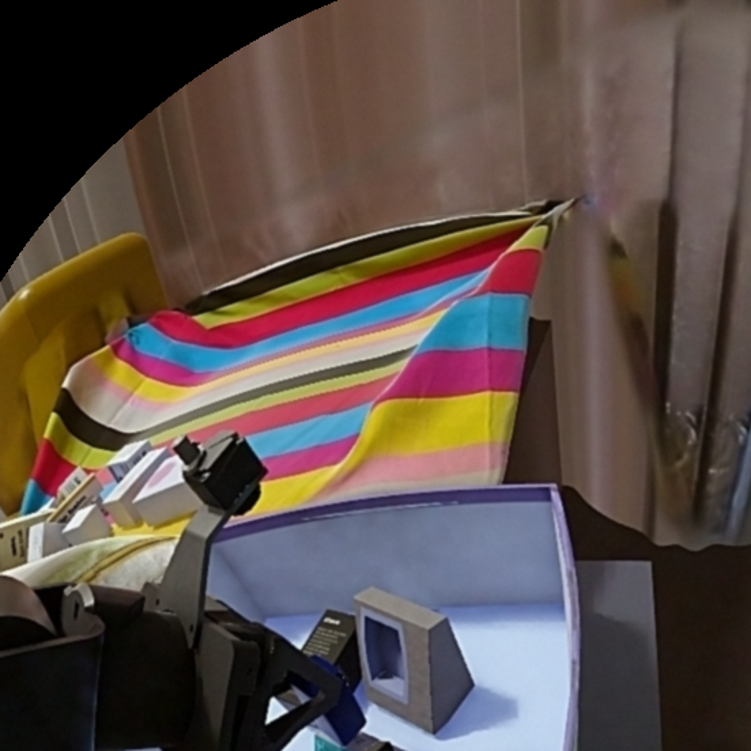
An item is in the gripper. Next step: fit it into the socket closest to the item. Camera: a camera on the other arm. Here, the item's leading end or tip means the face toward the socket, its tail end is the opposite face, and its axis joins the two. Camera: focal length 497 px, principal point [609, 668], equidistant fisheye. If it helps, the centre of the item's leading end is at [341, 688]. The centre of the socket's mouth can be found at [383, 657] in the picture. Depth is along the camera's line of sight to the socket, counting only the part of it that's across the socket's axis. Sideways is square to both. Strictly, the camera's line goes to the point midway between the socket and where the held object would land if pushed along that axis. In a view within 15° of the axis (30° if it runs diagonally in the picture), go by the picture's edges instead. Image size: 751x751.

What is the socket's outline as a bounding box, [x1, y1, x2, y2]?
[362, 614, 405, 698]

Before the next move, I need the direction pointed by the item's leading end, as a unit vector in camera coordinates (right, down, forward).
[0.46, -0.66, 0.60]

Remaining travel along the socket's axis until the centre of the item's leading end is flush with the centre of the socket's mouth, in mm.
41.9 mm

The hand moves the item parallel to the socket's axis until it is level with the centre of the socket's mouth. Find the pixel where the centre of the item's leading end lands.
[386, 655]

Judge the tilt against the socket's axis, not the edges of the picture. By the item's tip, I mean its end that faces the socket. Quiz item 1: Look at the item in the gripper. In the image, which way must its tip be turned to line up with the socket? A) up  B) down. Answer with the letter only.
B

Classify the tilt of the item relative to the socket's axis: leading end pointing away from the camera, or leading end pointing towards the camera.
Towards

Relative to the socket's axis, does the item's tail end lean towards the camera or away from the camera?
Away

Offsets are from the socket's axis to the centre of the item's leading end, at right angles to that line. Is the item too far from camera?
No

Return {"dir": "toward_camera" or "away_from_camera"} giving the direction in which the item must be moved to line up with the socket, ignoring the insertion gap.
{"dir": "away_from_camera"}
